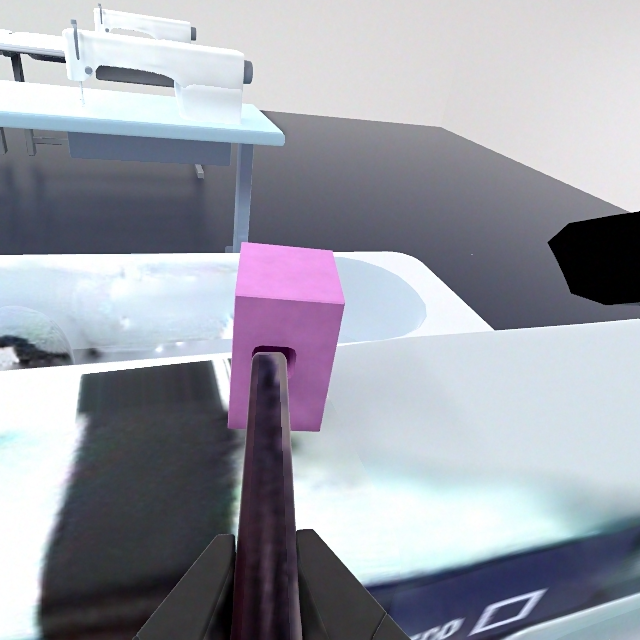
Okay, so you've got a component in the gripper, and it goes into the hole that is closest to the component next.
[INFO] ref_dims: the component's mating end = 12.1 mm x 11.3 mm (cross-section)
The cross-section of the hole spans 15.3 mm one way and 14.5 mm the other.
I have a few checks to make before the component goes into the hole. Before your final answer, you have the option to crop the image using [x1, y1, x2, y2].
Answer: [150, 280, 360, 490]
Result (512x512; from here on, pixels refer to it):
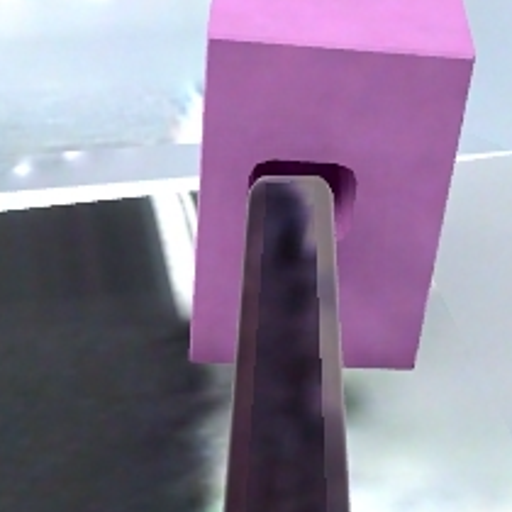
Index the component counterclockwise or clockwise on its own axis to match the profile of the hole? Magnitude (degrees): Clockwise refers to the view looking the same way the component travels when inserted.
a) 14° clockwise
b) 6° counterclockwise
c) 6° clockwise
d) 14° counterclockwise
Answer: c
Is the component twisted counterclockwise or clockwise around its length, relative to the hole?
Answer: Counterclockwise
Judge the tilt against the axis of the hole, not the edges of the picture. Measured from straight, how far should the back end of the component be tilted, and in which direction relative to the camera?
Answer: 10°, toward the camera
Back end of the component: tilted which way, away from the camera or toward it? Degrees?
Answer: Away from the camera, 10°
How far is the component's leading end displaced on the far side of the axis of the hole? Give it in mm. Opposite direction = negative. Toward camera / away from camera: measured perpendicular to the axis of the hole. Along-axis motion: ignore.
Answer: -8.4
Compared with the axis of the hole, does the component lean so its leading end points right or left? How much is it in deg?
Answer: 0°
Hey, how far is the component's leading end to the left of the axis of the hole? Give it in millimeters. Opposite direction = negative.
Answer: 1.4
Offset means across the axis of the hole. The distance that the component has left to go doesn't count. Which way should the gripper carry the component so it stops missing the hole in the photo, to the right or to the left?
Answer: It should carry it to the right.
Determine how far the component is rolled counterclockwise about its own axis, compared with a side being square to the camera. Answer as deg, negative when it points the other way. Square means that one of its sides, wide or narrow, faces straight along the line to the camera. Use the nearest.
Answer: 1
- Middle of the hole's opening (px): [300, 202]
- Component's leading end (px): [291, 197]
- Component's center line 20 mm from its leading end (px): [289, 320]
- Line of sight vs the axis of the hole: 38°
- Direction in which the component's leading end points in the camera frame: [-0.07, -0.68, 0.73]
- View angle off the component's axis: 47°
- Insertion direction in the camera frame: [-0.08, -0.54, 0.84]
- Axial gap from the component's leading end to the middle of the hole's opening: 9.7 mm
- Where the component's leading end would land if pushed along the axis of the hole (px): [291, 154]
